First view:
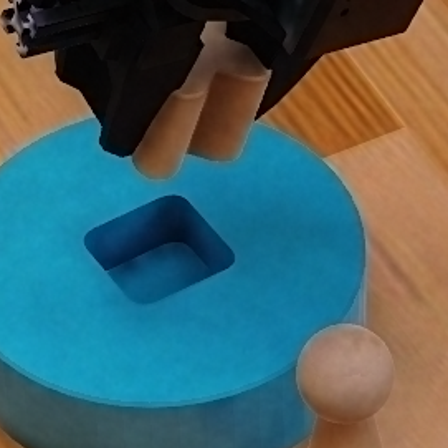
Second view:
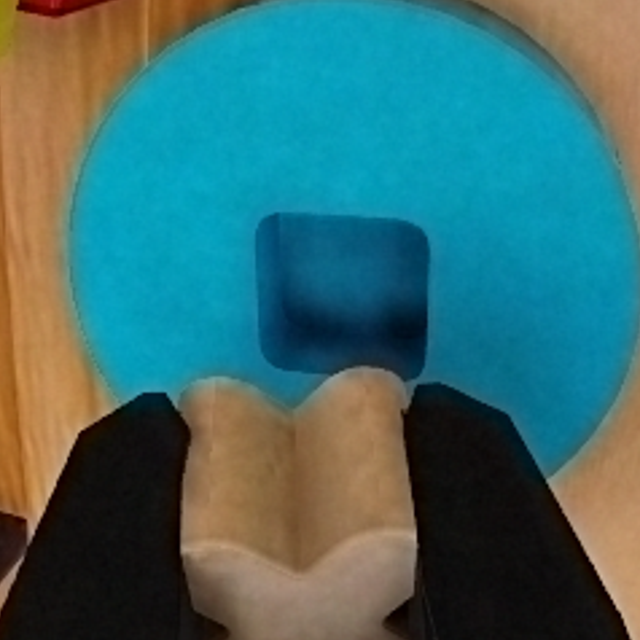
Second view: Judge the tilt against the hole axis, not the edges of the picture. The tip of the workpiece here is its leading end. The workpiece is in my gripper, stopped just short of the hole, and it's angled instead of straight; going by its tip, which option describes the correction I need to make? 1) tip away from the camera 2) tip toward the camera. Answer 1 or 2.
1

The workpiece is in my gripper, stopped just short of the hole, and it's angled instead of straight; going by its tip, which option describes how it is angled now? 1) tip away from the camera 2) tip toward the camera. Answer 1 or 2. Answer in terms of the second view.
2

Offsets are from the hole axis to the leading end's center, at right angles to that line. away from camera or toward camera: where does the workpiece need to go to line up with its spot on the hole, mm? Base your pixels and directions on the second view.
toward camera, 2 mm

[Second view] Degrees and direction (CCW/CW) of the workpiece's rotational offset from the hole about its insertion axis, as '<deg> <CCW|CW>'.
2 CCW

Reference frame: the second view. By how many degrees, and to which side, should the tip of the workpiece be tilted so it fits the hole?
17° to the right

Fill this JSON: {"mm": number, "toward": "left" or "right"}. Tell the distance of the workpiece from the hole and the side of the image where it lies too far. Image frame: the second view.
{"mm": 3, "toward": "right"}
